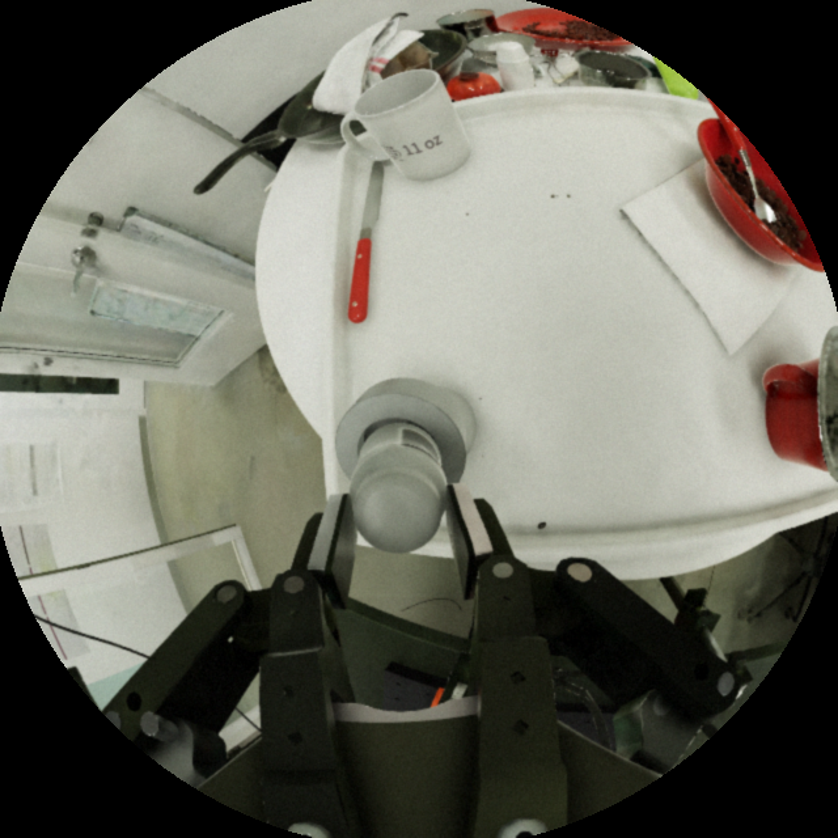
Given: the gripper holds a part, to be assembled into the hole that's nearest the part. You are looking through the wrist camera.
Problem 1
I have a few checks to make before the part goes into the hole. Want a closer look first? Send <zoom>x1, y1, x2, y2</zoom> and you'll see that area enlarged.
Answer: <zoom>240, 360, 520, 640</zoom>
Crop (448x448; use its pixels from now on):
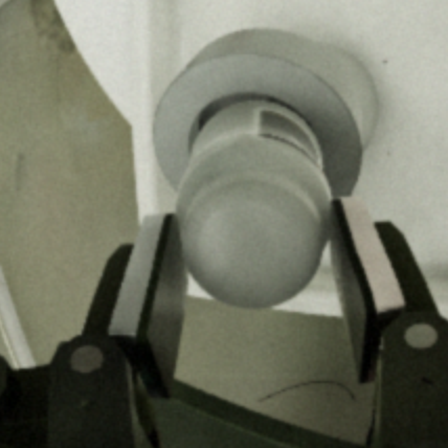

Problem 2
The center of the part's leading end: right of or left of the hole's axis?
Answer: Right

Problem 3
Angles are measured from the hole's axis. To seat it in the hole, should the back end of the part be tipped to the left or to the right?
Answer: left

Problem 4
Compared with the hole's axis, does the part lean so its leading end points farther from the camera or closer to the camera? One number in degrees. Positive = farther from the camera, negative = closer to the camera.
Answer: 21.3

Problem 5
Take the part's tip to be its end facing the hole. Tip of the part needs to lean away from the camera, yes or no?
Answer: No

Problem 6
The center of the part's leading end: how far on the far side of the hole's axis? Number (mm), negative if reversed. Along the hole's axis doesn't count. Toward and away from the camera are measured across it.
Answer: -2.5
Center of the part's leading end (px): (256, 165)
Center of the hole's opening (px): (253, 154)
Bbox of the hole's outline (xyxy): [188, 92, 321, 208]
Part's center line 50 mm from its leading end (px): (253, 218)
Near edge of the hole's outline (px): (273, 97)
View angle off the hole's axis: 34.2°
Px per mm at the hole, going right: 2.8
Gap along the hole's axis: 9.2 mm
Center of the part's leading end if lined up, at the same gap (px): (247, 168)
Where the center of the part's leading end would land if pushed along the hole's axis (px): (261, 151)
